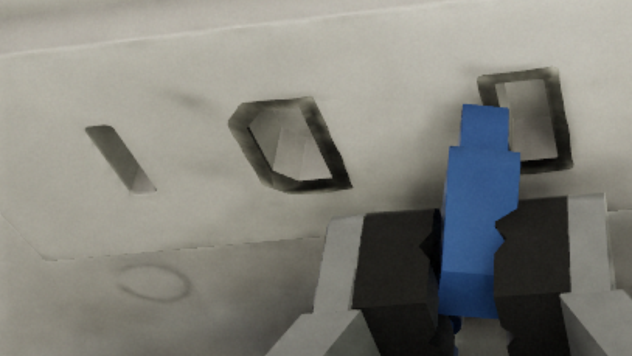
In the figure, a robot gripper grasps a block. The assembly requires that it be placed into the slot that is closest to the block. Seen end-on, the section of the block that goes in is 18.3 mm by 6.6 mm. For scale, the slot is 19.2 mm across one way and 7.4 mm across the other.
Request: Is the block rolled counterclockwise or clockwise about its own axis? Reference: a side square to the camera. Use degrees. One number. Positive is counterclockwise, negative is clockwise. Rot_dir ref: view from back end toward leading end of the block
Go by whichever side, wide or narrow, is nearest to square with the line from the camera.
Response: -5
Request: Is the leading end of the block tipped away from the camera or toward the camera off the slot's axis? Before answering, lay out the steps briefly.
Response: Leading end at (479, 149)
20 mm back along its center line: (474, 257)
If it were straight, that would be at (476, 264)
The difference has a component of 6.2 px toward the camera
At about 4.08 px/mm, that's 6.2 / 4.08 = 1.5 mm
Its back end leans asin(1.5 / 20) = 4° that way, so its leading end points away from the camera
Answer: away
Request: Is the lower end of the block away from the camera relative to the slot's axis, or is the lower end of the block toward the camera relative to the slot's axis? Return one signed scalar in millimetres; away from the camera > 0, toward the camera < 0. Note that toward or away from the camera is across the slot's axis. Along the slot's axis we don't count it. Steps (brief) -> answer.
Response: Leading end at (479, 149), slot at (527, 124)
Gap along the axis ≈ 4.0 mm
Pushed straight in, it lands at (479, 129)
Its miss has a component of 5.2 px away from the camera
Scale that way ≈ 4.32 px/mm
Offset = 5.2 / 4.32 = 1.2 mm
Answer: 1.2
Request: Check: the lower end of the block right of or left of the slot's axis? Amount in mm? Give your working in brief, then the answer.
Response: Leading end at (479, 149), slot at (527, 124)
Gap along the axis ≈ 4.0 mm
Pushed straight in, it lands at (479, 129)
Its miss has a component of 48.1 px left
Scale that way ≈ 6.64 px/mm
Offset = 48.1 / 6.64 = 7.2 mm
Answer: 7.2 mm left
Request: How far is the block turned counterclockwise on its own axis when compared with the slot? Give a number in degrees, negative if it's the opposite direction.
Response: -16
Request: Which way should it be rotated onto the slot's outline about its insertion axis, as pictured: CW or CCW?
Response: CCW
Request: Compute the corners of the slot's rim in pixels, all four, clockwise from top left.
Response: (492, 83), (544, 78), (559, 161), (512, 165)
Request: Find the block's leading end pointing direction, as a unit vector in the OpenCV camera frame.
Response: [0.02, -0.70, 0.71]
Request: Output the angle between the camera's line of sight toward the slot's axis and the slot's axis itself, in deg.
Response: 49
